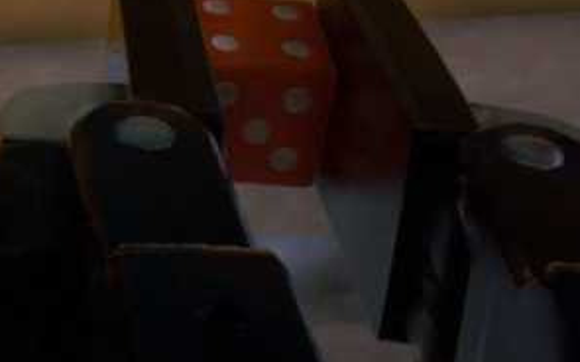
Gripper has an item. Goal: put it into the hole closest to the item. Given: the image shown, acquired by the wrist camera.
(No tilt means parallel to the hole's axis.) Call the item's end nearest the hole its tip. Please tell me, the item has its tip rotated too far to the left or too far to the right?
Too far to the left.
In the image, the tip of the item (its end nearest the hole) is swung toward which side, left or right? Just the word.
left
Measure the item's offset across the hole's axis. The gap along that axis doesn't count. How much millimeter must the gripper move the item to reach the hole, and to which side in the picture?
8.3 mm to the right
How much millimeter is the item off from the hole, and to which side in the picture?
8.3 mm to the left
